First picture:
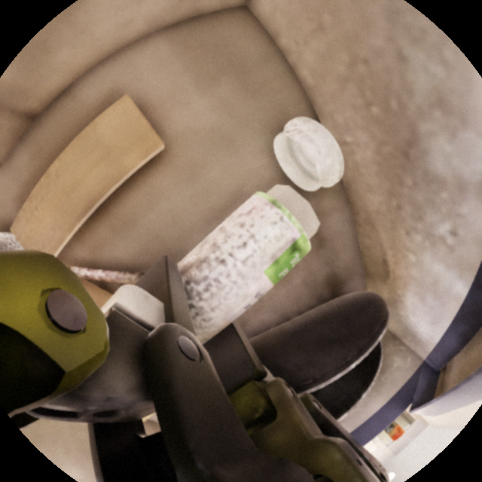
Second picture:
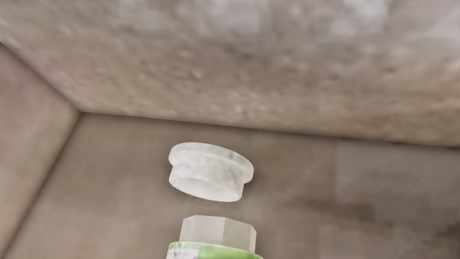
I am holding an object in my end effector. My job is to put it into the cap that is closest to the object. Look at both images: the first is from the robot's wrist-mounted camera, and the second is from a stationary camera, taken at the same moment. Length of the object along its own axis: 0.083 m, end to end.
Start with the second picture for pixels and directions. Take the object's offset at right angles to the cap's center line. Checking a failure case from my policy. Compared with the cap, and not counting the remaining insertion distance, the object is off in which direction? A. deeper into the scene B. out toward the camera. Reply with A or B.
B
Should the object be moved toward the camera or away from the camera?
away from the camera
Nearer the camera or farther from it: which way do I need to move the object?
Farther from it.
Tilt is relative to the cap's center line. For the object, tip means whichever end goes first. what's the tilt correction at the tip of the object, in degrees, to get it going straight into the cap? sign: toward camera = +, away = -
+4°
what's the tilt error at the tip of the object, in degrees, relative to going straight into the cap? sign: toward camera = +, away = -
-4°
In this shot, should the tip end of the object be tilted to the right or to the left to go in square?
It should be tilted to the right.
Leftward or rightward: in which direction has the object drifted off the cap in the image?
Rightward
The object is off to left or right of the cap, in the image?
Right
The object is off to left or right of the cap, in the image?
Right
